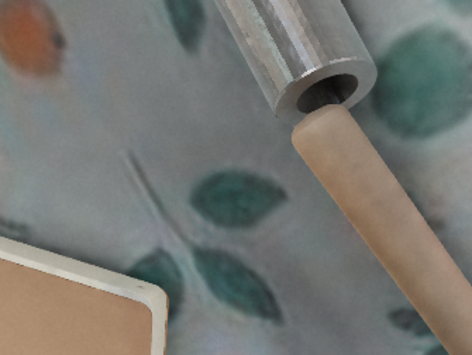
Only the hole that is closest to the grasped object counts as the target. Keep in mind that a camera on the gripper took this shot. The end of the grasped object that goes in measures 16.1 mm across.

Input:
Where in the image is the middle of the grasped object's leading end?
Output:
(309, 113)
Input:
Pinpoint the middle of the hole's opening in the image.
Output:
(327, 94)
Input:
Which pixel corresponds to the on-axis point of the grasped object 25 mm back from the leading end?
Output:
(370, 196)
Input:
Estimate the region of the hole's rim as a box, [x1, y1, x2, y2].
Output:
[296, 73, 358, 113]
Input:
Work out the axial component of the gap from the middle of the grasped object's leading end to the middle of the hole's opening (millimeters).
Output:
3.2
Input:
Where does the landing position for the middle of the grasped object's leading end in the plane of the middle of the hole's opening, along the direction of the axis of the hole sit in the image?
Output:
(303, 101)
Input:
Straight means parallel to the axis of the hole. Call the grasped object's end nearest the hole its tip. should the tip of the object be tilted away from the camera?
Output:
yes
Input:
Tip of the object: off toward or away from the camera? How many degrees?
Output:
Toward, 19.2°
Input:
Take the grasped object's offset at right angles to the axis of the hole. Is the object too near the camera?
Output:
Yes
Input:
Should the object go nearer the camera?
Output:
No
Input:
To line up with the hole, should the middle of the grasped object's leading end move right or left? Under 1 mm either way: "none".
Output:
right
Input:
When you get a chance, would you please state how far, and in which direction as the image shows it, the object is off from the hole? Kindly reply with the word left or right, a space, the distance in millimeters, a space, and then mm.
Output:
left 6.1 mm
